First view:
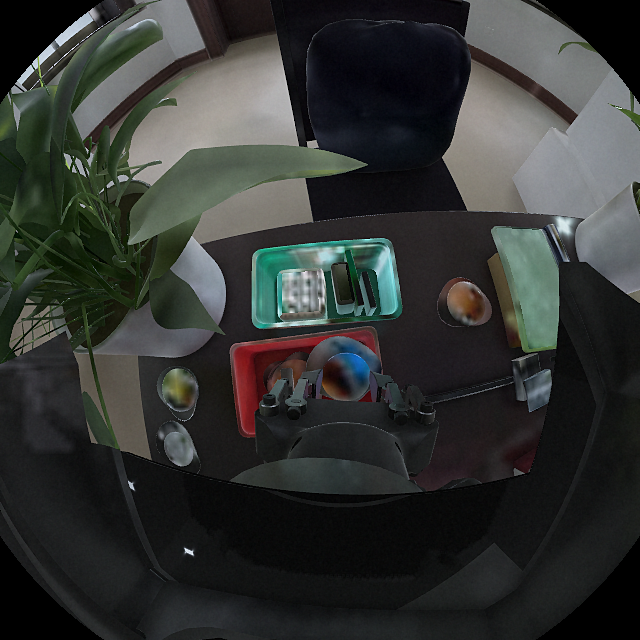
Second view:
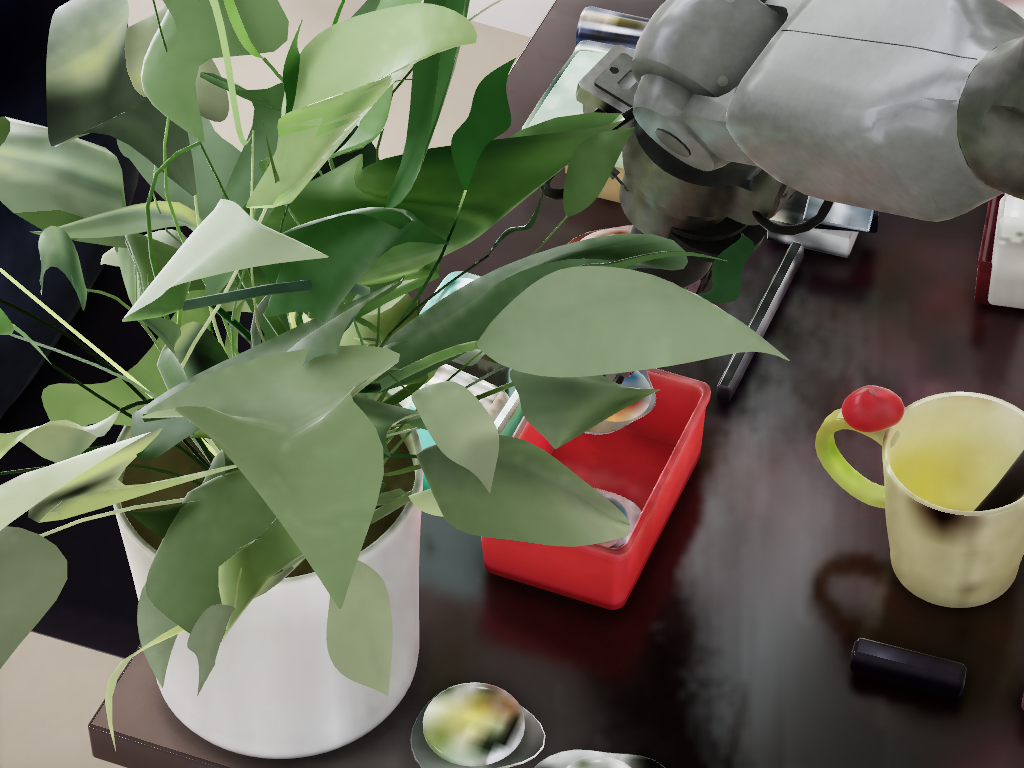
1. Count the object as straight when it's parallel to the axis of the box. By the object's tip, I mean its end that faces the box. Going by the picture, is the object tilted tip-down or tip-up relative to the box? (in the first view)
tip-up

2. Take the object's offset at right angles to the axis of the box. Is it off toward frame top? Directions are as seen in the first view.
Yes

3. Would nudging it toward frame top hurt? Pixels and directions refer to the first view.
Yes

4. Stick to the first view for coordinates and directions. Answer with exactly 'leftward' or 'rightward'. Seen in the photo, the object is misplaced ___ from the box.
rightward

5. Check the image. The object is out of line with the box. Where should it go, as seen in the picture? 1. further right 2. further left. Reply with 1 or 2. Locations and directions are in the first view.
2
